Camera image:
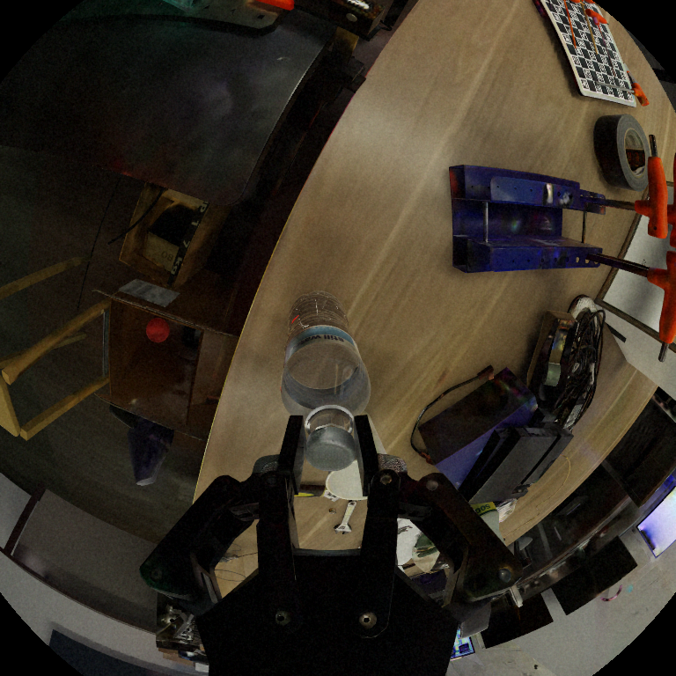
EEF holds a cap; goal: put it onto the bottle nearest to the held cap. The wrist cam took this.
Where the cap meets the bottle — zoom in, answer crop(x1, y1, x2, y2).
crop(280, 380, 380, 480)
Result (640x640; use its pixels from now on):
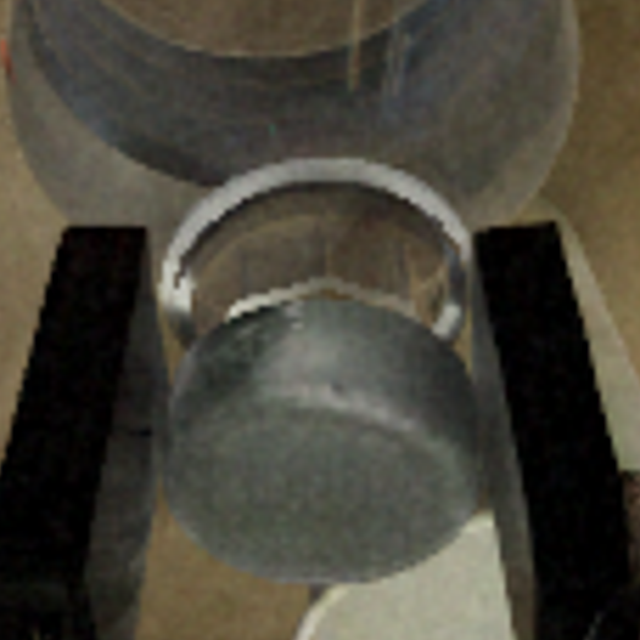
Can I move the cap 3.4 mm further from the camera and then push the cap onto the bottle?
No. Swing the cap's rear end 4° to the right and 3° nearer to the camera, pivoting on its leading end. Then make that move, and slide it straight on.
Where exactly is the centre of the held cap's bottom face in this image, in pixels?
[322, 403]
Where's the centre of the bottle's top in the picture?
[319, 363]
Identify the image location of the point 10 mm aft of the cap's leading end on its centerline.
[324, 496]
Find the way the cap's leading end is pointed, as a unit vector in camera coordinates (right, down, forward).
[-0.03, -0.49, 0.87]
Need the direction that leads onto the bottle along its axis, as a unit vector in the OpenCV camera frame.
[-0.09, -0.44, 0.89]
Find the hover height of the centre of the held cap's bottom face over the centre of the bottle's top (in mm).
8.0 mm
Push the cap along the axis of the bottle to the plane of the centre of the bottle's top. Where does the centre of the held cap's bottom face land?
[315, 337]
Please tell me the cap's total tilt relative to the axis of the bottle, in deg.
5°
